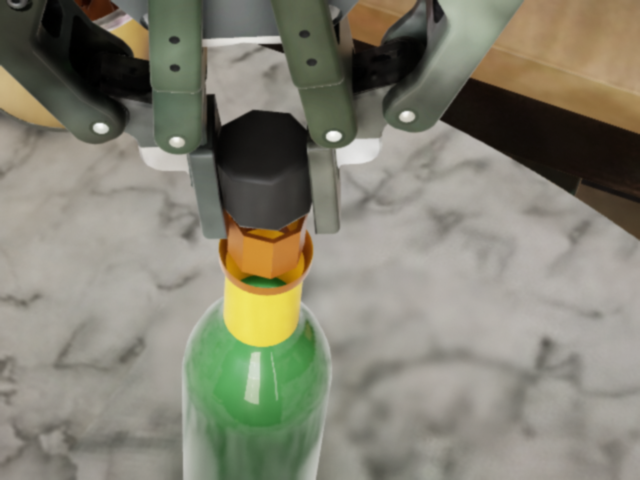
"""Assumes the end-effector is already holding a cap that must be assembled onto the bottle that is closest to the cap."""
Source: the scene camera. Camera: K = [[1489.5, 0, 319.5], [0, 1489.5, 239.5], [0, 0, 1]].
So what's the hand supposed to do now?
Tilt the cap's rear end 7° to the right and 4° toward the viewer, pivoting on its lower end. Then push it straight on.
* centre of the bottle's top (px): (268, 210)
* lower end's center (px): (268, 196)
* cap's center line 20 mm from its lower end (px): (262, 146)
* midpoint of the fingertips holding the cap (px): (271, 210)
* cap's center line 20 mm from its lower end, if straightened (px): (271, 151)
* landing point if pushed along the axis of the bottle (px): (267, 209)
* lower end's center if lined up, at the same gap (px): (269, 197)
